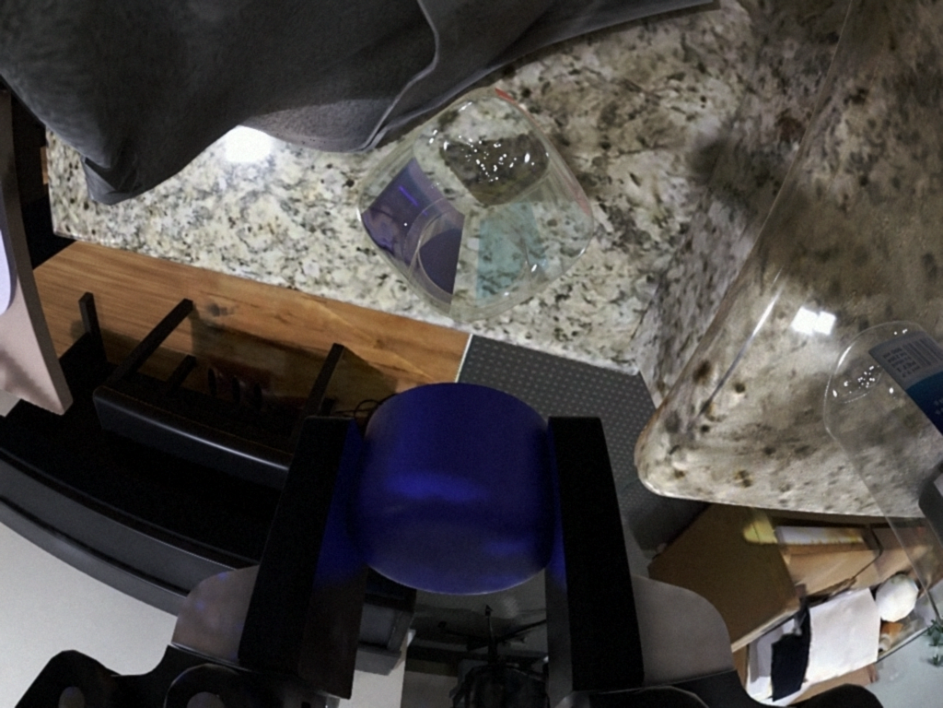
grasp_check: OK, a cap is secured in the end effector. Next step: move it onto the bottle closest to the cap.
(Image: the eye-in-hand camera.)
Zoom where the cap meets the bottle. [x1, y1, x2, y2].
[40, 60, 620, 640]
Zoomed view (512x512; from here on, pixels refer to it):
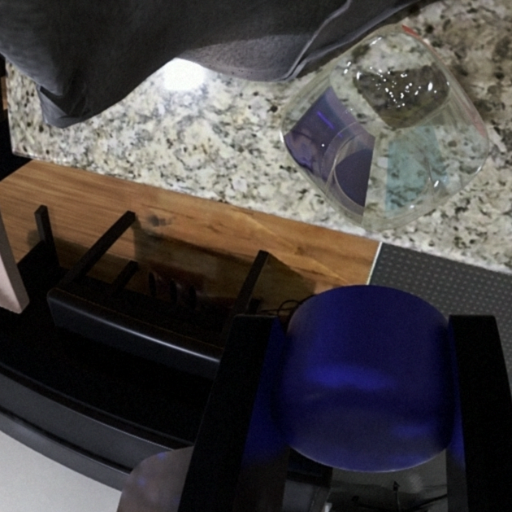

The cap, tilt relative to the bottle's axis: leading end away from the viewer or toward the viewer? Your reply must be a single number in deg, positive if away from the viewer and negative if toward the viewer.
-2.2

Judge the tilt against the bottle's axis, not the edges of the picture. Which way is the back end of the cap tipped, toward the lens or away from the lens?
Away from the lens

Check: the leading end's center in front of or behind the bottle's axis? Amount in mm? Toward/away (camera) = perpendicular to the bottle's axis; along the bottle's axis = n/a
14.3 mm behind
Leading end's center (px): (370, 347)
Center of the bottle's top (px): (379, 200)
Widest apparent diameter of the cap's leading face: 167 px
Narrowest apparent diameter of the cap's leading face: 109 px
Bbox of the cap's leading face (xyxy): [288, 283, 454, 393]
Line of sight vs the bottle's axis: 26.4 degrees
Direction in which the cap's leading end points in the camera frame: [0.06, -0.60, 0.80]
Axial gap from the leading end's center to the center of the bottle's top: 31.7 mm
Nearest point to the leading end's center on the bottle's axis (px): (373, 287)
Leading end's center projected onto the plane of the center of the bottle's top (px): (376, 251)
